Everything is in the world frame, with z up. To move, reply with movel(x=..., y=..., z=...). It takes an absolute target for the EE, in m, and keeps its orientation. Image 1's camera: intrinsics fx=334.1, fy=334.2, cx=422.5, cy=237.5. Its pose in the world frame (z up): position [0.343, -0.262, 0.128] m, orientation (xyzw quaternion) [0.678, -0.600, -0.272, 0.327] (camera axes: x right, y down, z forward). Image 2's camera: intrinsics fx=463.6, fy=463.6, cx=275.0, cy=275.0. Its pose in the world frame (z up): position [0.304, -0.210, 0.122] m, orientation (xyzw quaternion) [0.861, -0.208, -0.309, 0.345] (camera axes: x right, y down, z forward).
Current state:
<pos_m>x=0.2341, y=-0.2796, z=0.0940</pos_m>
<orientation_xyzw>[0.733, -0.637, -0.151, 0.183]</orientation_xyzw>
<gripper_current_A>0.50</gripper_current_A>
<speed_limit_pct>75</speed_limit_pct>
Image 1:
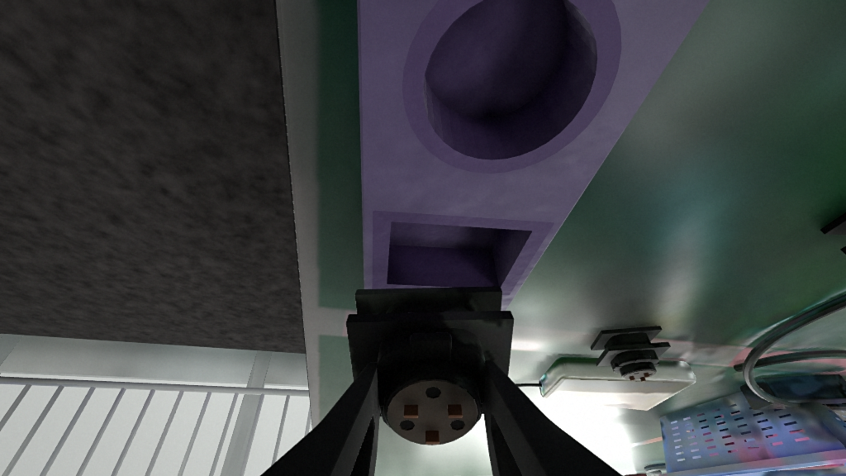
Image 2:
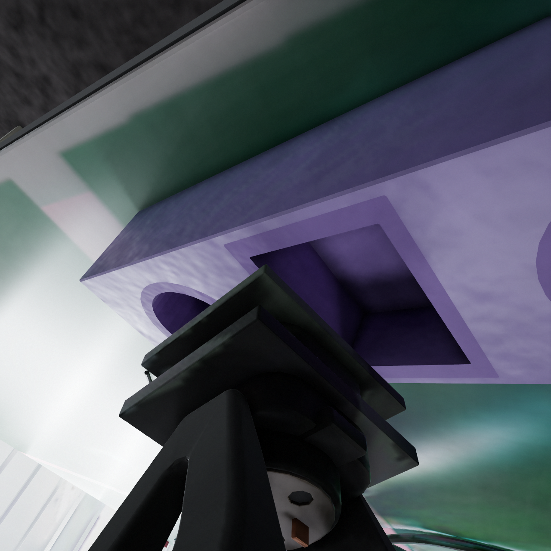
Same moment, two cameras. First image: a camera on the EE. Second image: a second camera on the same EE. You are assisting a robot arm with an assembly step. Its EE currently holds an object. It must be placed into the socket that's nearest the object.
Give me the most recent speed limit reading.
75%
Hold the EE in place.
movel(x=0.2341, y=-0.2796, z=0.0940)
